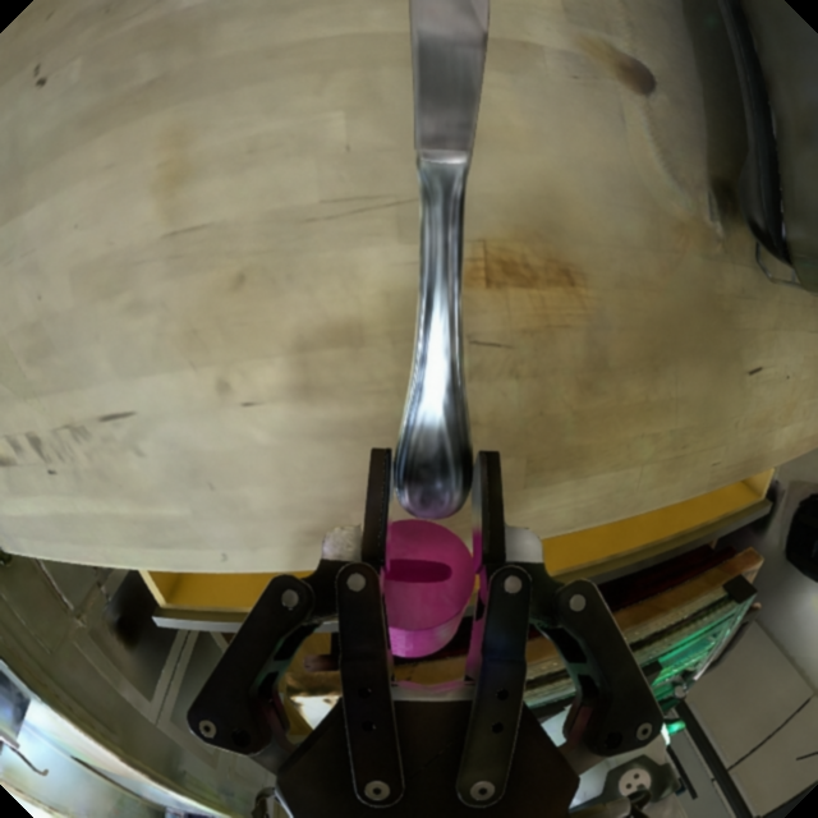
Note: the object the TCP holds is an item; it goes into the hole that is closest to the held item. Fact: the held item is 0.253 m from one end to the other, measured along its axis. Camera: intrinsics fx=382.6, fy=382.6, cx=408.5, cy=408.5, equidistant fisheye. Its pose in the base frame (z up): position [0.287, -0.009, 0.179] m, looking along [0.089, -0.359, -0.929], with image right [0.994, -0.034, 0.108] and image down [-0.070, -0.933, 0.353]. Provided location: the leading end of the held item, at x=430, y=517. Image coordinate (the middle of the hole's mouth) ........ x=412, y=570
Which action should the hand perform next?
Tilt the item's back end 13.8 deg nearer to the camera, pivoting on its leading end. Shift the item 6 mm to the left and 13 mm nearer to the camera. Then push it straight in.
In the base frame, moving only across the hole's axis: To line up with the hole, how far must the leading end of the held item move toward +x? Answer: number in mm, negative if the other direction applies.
-8
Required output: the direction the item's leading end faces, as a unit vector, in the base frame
[-0.03, -0.99, -0.12]
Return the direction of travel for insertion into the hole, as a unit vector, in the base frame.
[0.00, -0.94, -0.35]
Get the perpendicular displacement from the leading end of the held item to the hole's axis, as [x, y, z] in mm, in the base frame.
[-8.1, -4.2, 11.4]
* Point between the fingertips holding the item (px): x=433, y=462
